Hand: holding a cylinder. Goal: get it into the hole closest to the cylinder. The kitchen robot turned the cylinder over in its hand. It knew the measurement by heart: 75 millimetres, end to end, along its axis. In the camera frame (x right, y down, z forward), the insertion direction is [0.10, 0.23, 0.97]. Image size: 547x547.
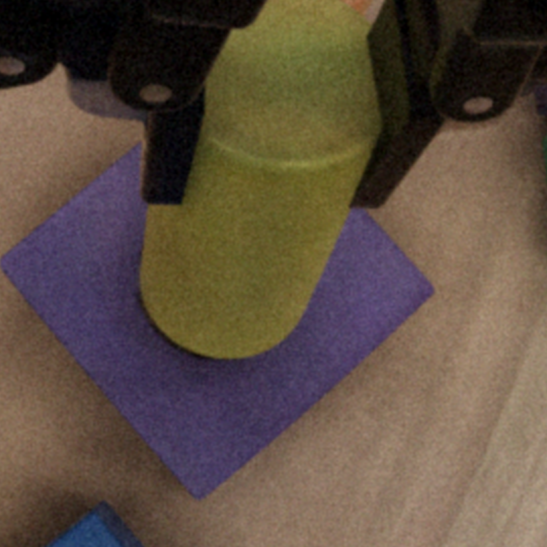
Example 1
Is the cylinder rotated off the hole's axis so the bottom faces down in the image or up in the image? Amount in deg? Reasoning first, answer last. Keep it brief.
Bottom at x=224, y=281
50 mm back along its center line: x=259, y=155
If it were straight, that would be at x=240, y=236
The difference has a component of 84.4 px up in the image
At about 5.51 px/mm, that's 84.4 / 5.51 = 15.3 mm
Its top leans asin(15.3 / 50) = 18° that way, so its bottom points down in the image
So: 18° down
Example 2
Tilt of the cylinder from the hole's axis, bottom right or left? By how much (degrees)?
5° left
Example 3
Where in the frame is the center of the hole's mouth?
x=217, y=277
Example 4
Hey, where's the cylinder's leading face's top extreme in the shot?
x=218, y=208
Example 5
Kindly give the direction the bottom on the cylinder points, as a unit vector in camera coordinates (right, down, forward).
[0.01, 0.52, 0.85]
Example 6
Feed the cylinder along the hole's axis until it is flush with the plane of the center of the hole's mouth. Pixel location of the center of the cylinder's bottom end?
x=222, y=288
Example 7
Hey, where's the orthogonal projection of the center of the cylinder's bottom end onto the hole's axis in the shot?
x=219, y=269
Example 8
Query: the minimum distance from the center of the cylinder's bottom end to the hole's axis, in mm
2.8
